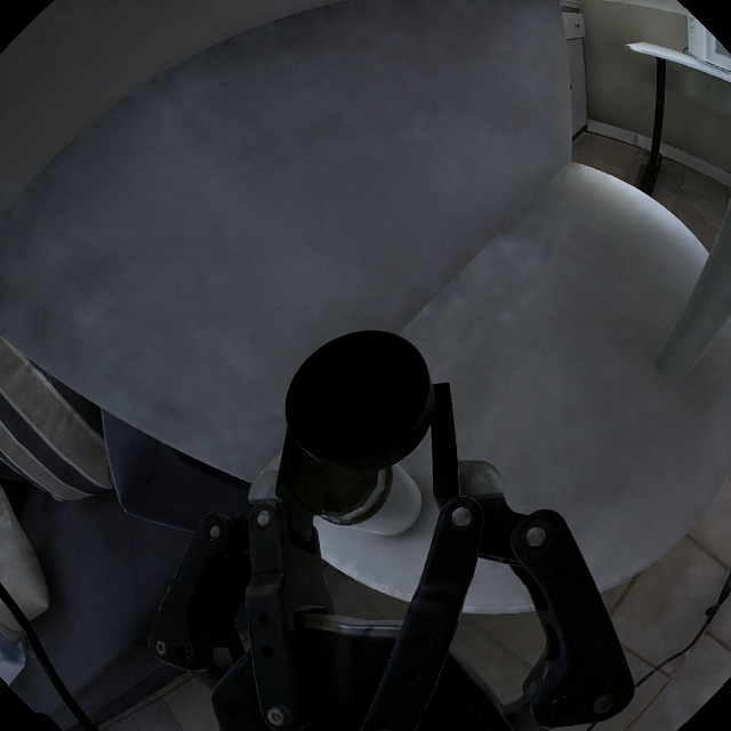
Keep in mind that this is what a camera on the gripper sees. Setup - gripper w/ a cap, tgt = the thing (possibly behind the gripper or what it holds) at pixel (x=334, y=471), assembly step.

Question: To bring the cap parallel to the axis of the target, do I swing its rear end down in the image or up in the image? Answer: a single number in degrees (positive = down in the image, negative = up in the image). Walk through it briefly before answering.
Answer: Leading end at [364, 406]
10 mm back along its center line: [353, 390]
If it were straight, that would be at [353, 392]
The difference has a component of 2.5 px up in the image
At about 2.99 px/mm, that's 2.5 / 2.99 = 0.8 mm
Its rear end leans asin(0.8 / 10) = 5° that way, so its leading end points down in the image
So: 5
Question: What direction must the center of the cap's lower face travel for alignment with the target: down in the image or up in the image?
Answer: Down
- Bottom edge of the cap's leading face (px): [362, 474]
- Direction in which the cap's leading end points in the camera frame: [0.31, 0.59, 0.75]
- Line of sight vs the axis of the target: 28 deg
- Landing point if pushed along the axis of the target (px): [391, 441]
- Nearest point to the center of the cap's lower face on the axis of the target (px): [293, 445]
